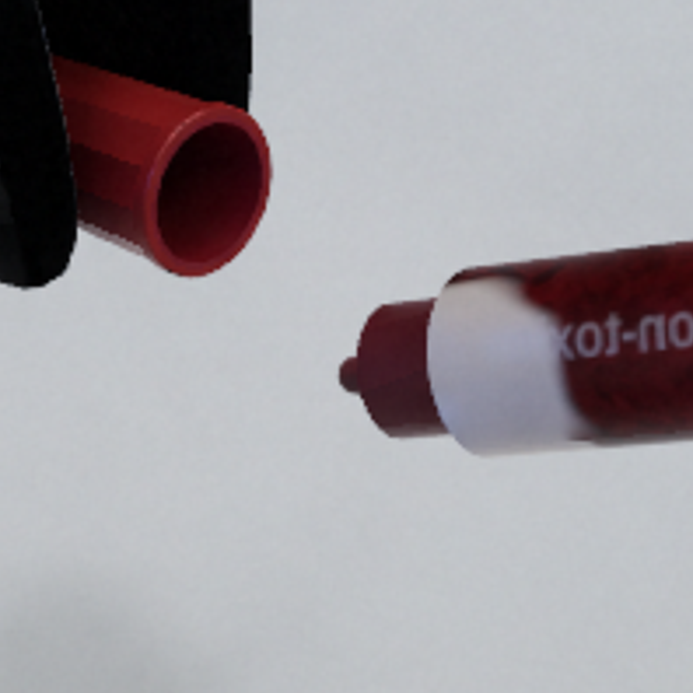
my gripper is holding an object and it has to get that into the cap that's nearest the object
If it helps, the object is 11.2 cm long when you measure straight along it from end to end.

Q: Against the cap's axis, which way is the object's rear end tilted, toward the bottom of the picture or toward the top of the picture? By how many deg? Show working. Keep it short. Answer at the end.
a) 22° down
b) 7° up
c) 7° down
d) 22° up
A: Leading end at [341, 377]
20 mm back along its center line: [558, 354]
If it were straight, that would be at [535, 456]
The difference has a component of 103.1 px toward the top of the picture
At about 13.57 px/mm, that's 103.1 / 13.57 = 7.6 mm
Its rear end leans asin(7.6 / 20) = 22° that way, so its leading end points toward the bottom of the picture
Answer: d

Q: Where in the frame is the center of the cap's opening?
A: [209, 193]

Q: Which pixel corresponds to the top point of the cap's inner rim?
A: [236, 125]

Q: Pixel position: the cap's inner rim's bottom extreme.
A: [183, 261]

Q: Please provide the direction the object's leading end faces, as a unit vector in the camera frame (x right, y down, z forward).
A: [-0.77, 0.11, 0.62]

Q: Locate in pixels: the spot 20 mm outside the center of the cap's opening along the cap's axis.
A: [387, 259]

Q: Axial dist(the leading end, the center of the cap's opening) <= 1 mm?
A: no

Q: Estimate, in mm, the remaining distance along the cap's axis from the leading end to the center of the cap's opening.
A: 20.4 mm

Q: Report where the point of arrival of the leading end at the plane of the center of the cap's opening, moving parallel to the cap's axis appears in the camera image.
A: [161, 303]

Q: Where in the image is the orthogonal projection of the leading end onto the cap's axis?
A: [391, 261]

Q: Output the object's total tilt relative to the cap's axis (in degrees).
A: 22
